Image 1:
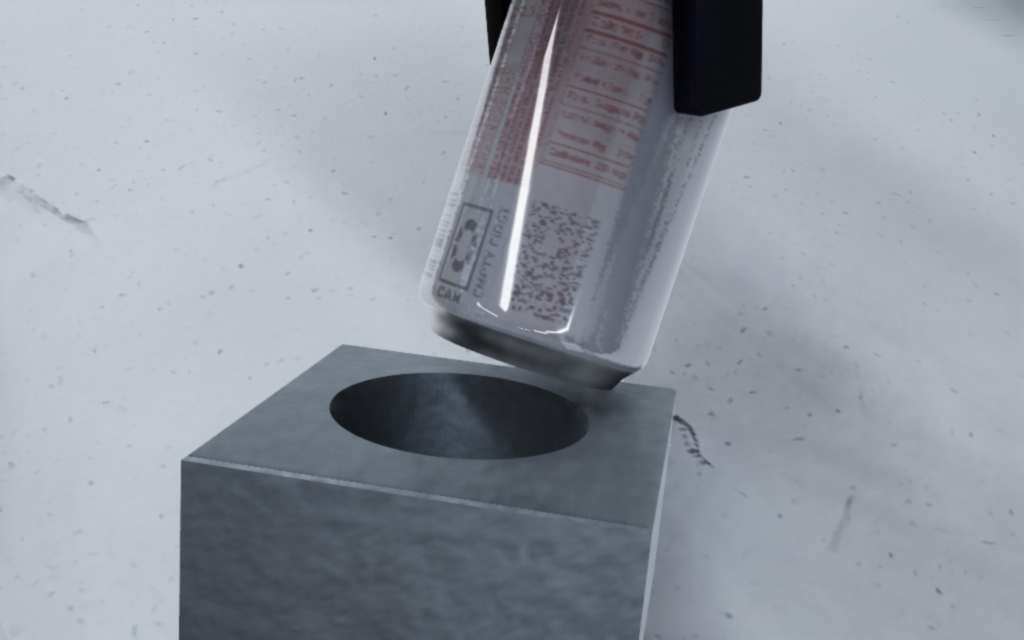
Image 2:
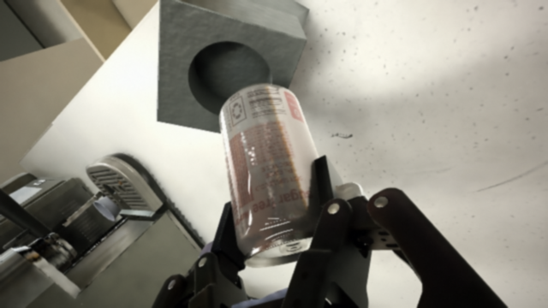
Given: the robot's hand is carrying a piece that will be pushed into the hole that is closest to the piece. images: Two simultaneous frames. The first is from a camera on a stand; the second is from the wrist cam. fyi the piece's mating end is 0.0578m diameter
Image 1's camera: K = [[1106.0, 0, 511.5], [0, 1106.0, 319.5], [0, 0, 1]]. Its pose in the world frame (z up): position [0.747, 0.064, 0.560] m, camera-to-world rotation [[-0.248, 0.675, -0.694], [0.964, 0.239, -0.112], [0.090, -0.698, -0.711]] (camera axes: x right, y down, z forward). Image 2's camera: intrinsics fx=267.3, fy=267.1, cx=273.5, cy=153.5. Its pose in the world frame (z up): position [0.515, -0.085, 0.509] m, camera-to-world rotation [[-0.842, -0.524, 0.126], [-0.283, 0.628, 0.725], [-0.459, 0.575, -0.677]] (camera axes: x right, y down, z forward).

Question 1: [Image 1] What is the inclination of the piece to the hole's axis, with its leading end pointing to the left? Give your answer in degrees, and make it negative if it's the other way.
13
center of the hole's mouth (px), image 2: (230, 83)
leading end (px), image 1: (521, 360)
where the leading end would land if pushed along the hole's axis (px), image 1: (518, 389)
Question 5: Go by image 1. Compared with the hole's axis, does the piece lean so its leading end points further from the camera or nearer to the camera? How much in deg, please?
11 degrees nearer
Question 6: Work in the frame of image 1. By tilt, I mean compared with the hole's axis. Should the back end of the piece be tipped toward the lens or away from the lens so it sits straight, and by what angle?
Toward the lens, 11°
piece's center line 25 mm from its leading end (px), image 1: (553, 261)
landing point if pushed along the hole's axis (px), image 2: (257, 101)
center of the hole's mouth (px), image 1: (460, 411)
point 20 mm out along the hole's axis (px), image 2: (229, 98)
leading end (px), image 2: (257, 107)
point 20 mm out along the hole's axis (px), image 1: (467, 326)
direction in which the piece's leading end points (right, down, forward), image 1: [-0.31, 0.95, 0.05]
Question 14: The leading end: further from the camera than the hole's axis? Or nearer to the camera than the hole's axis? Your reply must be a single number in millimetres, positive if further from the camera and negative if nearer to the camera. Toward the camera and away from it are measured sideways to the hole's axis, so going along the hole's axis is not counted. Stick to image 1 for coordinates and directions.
19.9
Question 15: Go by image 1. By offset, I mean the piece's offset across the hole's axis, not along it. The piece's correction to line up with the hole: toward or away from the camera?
Toward
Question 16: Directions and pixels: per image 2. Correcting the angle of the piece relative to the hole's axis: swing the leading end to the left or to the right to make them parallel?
right
